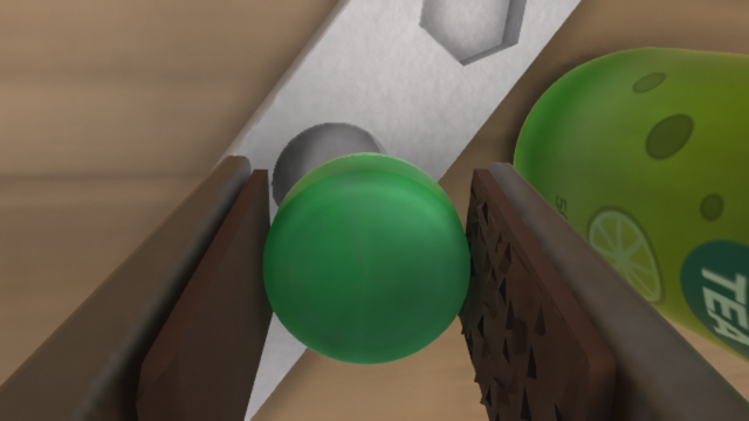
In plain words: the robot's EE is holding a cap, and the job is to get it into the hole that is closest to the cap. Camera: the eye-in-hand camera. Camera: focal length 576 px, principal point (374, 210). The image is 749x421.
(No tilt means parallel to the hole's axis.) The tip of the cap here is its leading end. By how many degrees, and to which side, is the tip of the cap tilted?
14° to the right

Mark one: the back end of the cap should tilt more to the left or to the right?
right

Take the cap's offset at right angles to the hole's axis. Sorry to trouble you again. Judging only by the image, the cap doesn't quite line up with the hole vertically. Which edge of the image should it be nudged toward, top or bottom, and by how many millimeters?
Bottom, 2.6 mm

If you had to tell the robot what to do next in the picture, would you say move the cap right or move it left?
I'd say move it right.
